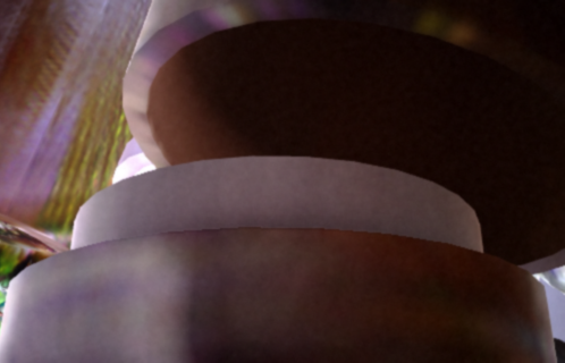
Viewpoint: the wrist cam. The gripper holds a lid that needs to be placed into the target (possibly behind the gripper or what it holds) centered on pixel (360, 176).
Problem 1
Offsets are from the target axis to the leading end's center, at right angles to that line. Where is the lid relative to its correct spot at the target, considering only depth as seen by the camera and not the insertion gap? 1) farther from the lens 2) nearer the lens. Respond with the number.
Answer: 1

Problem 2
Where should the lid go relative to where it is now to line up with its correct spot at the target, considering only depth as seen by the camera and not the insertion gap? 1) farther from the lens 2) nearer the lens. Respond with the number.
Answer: 2

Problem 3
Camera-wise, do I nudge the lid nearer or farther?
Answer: nearer

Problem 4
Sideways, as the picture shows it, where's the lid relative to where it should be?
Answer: Too far left

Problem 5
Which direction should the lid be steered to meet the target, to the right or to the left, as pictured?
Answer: It should be steered to the right.

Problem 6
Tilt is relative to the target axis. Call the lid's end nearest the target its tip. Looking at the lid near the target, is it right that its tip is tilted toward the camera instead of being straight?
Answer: Yes

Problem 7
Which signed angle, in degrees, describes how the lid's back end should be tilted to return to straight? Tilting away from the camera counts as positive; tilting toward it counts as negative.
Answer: -3°

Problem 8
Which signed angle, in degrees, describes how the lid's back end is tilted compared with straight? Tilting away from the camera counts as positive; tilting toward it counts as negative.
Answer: +3°

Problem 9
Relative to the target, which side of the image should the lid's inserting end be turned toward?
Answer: Right

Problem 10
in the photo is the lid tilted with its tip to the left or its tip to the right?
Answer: left

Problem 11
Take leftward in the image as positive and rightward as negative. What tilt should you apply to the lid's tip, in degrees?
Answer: -15°
